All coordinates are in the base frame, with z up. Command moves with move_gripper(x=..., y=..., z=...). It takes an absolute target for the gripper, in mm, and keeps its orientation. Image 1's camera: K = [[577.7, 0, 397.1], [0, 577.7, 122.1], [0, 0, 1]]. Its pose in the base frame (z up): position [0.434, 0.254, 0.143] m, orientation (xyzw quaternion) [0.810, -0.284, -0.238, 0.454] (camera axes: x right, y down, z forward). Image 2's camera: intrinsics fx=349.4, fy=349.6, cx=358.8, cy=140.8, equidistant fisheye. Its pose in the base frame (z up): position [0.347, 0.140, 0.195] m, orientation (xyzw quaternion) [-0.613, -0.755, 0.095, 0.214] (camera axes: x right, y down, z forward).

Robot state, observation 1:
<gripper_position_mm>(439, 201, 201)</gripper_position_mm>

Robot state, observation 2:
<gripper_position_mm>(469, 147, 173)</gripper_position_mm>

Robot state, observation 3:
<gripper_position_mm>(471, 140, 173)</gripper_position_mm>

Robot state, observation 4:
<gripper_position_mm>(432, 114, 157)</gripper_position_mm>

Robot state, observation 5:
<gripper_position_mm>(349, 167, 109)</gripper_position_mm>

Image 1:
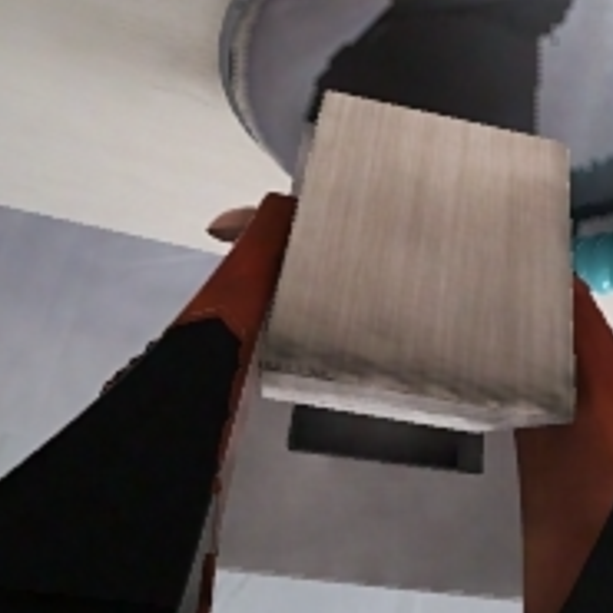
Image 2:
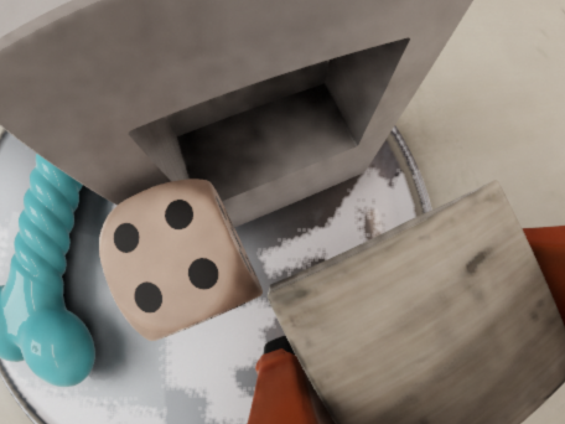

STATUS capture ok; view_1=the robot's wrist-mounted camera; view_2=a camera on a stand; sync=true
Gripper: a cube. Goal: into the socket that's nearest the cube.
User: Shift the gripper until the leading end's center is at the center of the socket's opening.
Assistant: move_gripper(x=332, y=143, z=117)
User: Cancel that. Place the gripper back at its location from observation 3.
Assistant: move_gripper(x=471, y=140, z=173)
